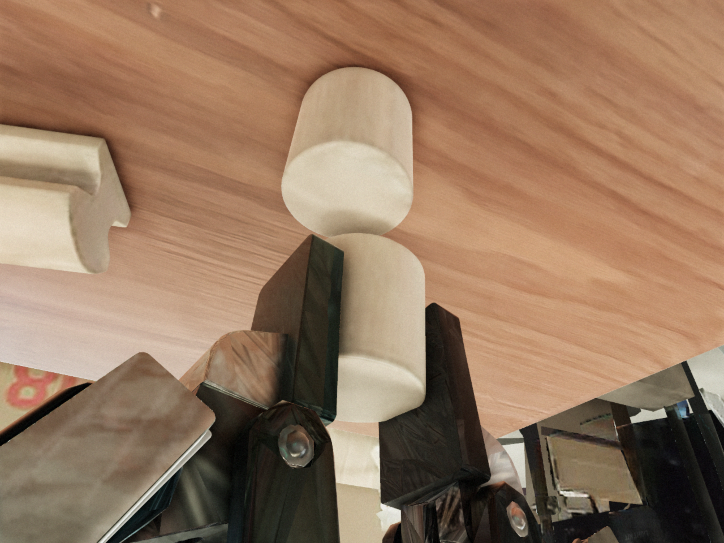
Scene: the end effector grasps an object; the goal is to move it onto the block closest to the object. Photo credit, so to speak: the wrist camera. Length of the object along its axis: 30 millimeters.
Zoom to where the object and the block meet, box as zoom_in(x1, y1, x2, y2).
zoom_in(150, 70, 580, 500)
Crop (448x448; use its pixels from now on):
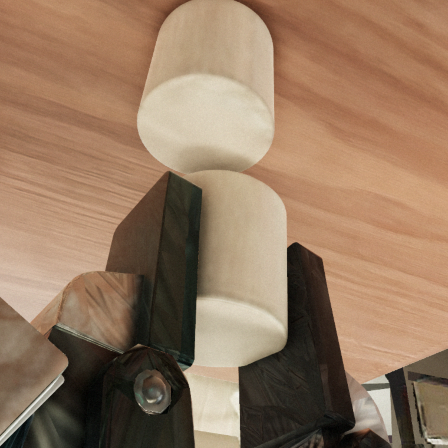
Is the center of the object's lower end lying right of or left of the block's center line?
right
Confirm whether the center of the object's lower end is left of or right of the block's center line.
right
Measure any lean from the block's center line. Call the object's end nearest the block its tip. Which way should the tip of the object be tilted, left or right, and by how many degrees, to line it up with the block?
Left, 2 degrees
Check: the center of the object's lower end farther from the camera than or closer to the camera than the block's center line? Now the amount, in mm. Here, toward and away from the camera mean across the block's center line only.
16.3 mm farther
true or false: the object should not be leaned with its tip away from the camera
true
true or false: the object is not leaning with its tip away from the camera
false
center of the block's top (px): (205, 133)
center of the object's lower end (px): (222, 213)
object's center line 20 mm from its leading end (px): (214, 290)
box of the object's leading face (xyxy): [158, 168, 286, 251]
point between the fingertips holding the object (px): (220, 240)
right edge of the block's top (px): (274, 139)
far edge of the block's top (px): (203, 179)
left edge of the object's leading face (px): (158, 207)
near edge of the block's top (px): (208, 75)
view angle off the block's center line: 43°
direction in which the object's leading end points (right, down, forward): [0.08, -0.75, 0.65]
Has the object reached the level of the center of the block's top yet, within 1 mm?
no
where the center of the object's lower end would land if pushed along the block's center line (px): (223, 186)
